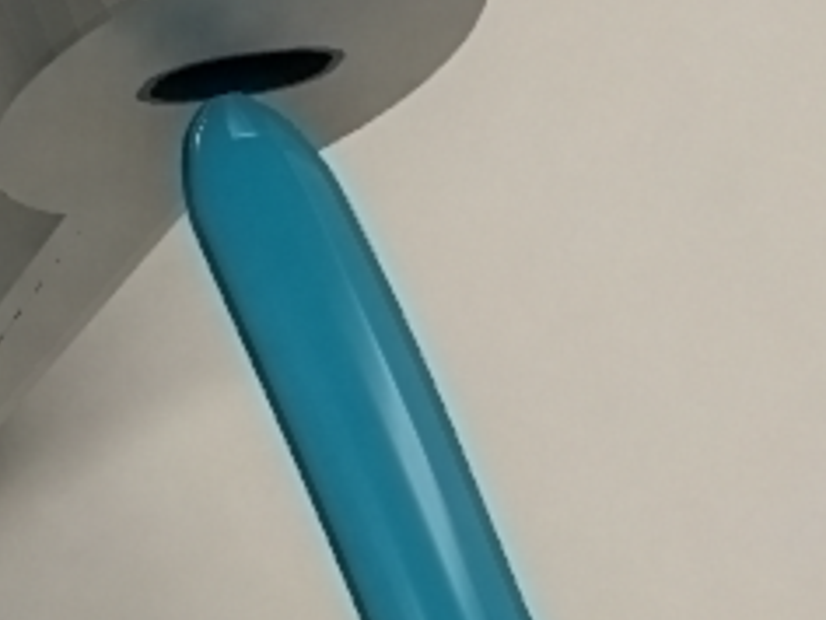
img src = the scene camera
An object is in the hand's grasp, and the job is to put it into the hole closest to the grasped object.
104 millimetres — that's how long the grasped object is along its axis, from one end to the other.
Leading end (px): (220, 100)
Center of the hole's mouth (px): (241, 75)
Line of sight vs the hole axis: 66.8°
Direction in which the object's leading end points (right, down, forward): [-0.40, -0.88, 0.23]
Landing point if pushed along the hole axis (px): (209, 74)
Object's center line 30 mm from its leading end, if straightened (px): (391, 498)
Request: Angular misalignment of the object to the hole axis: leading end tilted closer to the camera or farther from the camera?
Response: Closer
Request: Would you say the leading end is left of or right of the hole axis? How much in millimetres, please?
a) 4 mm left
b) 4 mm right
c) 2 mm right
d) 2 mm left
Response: d
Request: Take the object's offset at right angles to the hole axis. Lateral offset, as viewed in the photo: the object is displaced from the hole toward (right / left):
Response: Left
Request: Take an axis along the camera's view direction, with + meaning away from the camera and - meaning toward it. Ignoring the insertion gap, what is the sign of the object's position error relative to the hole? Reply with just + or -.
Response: -
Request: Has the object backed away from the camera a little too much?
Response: No
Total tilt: 6.8°
